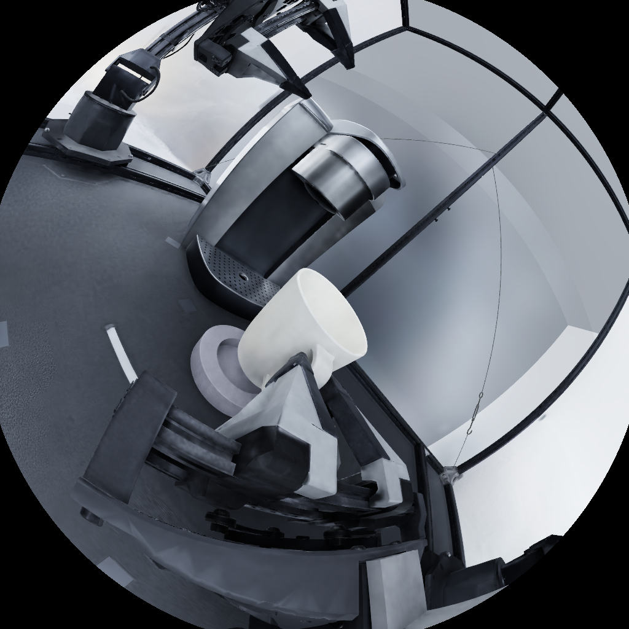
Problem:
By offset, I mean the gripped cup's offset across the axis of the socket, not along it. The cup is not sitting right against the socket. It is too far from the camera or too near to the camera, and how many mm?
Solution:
Too near to the camera, by 18 mm.
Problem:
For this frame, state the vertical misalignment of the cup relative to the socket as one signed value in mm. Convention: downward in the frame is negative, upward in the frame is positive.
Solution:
-11 mm
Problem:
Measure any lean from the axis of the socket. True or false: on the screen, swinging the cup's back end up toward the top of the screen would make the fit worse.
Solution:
False
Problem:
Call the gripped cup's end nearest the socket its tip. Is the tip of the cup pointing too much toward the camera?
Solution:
No
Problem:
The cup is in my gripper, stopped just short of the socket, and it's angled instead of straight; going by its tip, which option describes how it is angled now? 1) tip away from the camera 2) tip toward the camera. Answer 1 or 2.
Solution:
1
